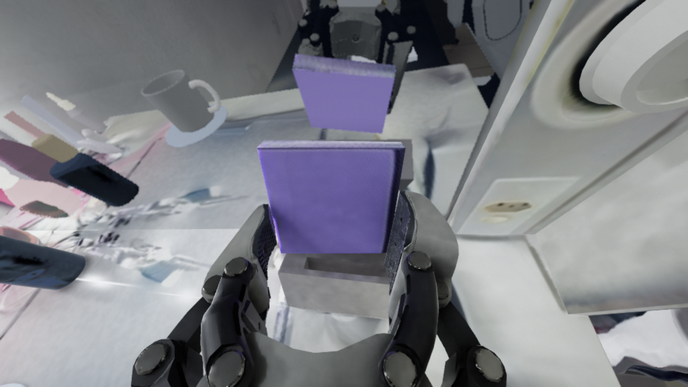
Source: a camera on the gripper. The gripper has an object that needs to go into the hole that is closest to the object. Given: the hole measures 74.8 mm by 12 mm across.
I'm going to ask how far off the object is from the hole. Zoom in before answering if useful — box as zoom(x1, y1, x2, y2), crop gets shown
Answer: zoom(240, 110, 470, 340)
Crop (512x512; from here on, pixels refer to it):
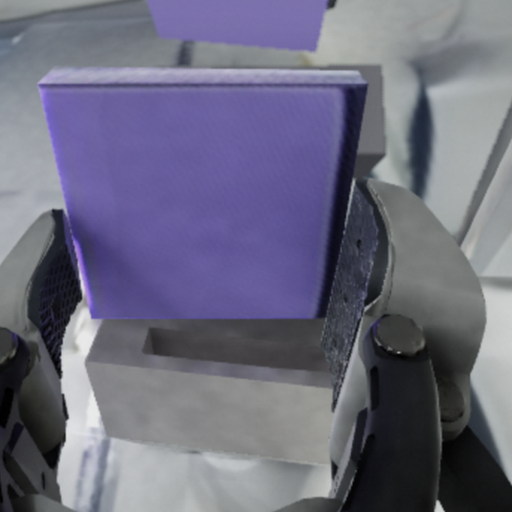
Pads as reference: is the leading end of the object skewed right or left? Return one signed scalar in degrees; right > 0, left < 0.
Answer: -1
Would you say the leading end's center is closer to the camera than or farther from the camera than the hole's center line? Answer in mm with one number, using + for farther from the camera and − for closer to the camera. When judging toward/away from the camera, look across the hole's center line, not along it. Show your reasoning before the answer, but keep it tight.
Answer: Leading end at (210, 308), hole at (242, 350)
Gap along the axis ≈ 34.1 mm
Pushed straight in, it lands at (213, 370)
Its miss has a component of 19.8 px closer to the camera
Scale that way ≈ 2.41 px/mm
Offset = 19.8 / 2.41 = 8.2 mm
Final answer: -8.2
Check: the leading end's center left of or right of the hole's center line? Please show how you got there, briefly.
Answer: Leading end at (210, 308), hole at (242, 350)
Gap along the axis ≈ 34.1 mm
Pushed straight in, it lands at (213, 370)
Its miss has a component of 29.1 px left
Scale that way ≈ 2.71 px/mm
Offset = 29.1 / 2.71 = 10.7 mm
Final answer: left
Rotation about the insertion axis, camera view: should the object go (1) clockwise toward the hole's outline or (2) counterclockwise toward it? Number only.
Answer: 1
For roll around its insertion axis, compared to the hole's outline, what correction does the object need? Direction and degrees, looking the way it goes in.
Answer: Clockwise 7°
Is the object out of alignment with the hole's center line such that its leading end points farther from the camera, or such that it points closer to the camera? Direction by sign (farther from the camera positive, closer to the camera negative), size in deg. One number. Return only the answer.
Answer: 0
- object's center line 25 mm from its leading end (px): (209, 250)
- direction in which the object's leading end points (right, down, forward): [-0.01, 0.81, 0.58]
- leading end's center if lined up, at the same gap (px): (243, 288)
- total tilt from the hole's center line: 1 degree
